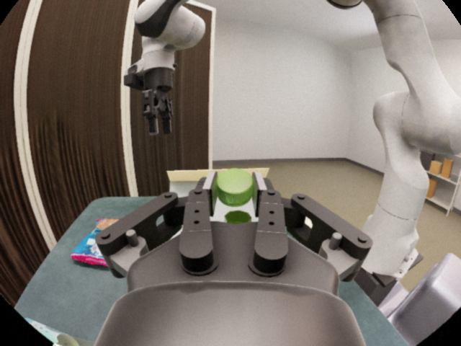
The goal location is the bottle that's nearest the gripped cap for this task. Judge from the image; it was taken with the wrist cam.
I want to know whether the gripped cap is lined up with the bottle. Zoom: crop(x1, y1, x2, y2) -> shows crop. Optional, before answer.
crop(180, 140, 280, 240)
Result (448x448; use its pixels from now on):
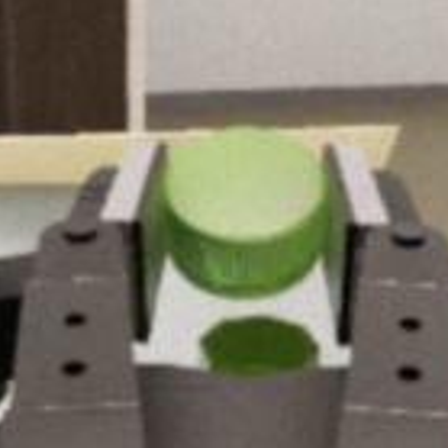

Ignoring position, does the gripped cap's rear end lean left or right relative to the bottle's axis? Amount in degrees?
Left, 1°

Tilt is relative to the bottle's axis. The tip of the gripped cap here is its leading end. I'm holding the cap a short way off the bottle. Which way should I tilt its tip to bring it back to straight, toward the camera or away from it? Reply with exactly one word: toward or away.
toward

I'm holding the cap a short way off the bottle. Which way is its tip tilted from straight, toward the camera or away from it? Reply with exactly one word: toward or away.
away
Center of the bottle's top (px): [259, 344]
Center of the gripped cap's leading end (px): [244, 237]
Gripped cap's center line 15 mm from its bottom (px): [244, 182]
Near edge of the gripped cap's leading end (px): [241, 300]
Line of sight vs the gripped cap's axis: 41°
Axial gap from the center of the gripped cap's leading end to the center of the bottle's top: 23.8 mm
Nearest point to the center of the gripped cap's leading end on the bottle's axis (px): [264, 237]
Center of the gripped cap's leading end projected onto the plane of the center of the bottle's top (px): [240, 343]
